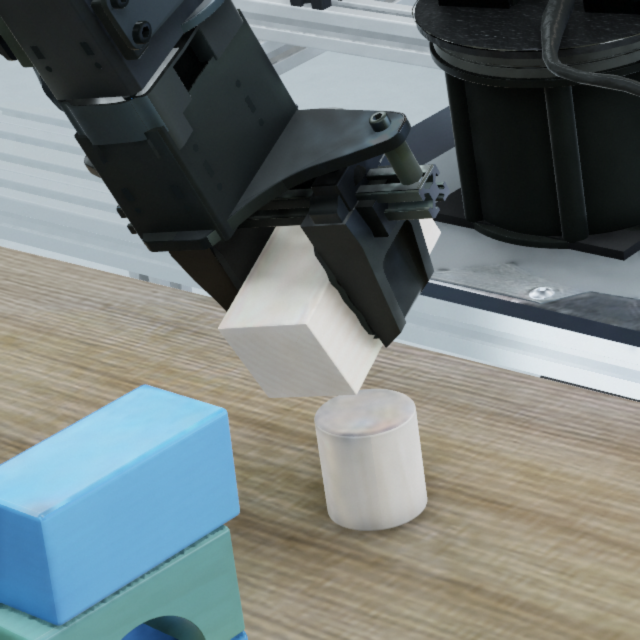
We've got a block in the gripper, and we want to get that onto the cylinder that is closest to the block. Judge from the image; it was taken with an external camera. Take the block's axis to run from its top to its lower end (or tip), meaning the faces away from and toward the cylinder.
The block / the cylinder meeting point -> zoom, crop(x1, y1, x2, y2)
crop(180, 170, 500, 490)
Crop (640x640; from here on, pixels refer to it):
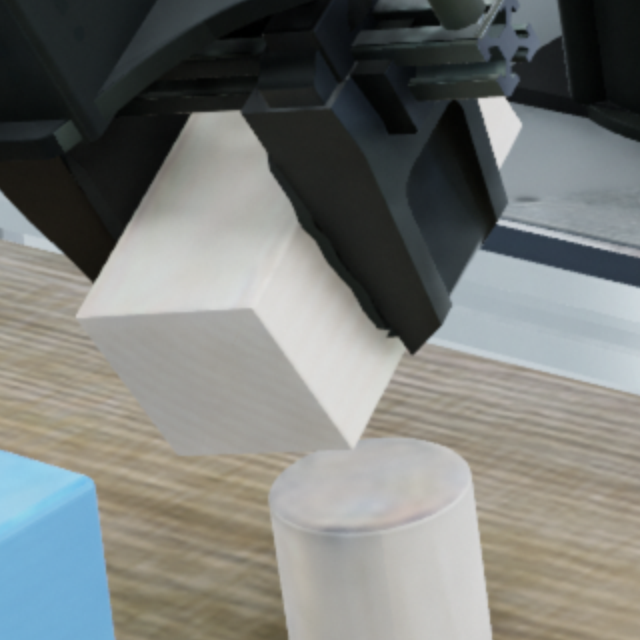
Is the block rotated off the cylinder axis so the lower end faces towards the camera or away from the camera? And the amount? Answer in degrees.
away, 13°
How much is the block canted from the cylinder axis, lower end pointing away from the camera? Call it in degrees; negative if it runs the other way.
13
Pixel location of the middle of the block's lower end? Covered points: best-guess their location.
(352, 289)
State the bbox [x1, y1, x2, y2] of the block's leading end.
[177, 125, 524, 457]
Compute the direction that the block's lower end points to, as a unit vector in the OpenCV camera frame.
[0.46, 0.68, 0.57]
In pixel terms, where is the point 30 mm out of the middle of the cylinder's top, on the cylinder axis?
(343, 292)
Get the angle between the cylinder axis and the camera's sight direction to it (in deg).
63°
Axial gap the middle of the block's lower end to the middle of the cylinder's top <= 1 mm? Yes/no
no
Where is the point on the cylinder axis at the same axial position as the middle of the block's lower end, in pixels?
(342, 286)
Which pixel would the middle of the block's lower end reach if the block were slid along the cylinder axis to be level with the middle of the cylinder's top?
(379, 486)
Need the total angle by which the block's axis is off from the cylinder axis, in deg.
24°
